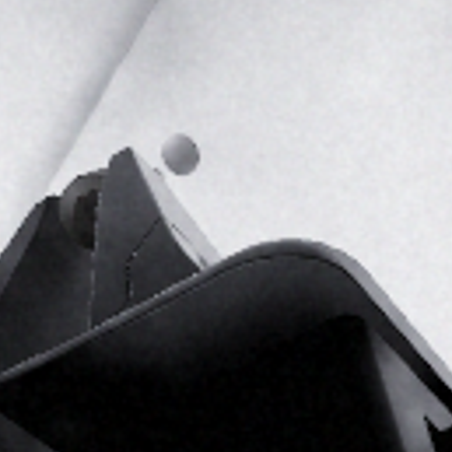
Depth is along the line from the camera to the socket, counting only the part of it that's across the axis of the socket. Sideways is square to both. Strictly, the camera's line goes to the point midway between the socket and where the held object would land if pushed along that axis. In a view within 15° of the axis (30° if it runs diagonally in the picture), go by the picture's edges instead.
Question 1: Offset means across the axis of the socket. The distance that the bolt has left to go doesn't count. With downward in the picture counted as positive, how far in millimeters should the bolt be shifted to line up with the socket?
-3 mm

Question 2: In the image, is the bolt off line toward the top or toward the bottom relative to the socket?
Toward the bottom

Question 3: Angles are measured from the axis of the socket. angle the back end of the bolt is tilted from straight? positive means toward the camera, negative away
+16°

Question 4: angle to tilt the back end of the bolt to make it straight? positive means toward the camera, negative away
-16°

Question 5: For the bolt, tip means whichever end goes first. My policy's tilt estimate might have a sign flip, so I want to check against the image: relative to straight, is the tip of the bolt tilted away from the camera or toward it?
The tip is tilted away from the camera.
